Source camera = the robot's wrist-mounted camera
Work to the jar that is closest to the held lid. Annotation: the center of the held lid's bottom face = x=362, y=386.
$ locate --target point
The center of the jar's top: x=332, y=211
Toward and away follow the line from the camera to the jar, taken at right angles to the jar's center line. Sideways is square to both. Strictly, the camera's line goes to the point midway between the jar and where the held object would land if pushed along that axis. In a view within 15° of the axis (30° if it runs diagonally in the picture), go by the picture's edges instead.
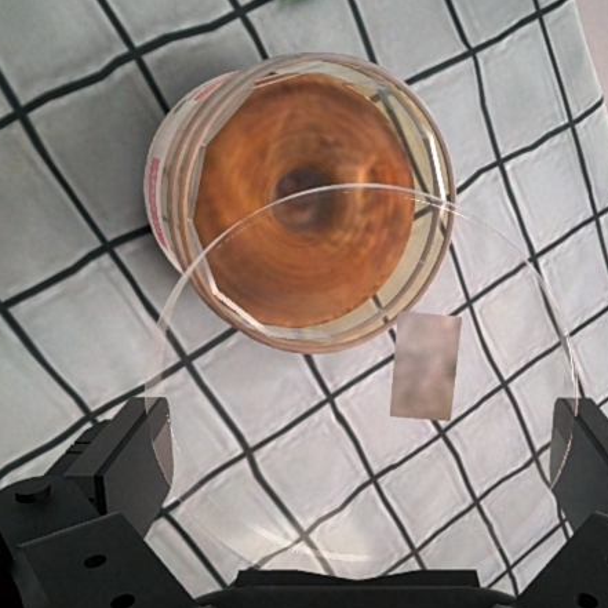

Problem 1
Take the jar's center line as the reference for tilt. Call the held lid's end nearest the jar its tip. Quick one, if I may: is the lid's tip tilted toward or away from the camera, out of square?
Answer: Away

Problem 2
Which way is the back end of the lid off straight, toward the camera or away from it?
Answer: Toward the camera, by 24°.

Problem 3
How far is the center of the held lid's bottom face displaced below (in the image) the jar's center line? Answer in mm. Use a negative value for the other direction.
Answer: 34.1

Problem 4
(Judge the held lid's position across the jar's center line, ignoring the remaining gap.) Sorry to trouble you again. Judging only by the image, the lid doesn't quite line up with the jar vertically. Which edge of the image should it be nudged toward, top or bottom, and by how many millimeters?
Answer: Top, 34.1 mm
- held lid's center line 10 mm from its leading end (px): x=362, y=404
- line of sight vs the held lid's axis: 20°
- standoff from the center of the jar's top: 51.9 mm
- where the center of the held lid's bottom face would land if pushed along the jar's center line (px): x=281, y=323
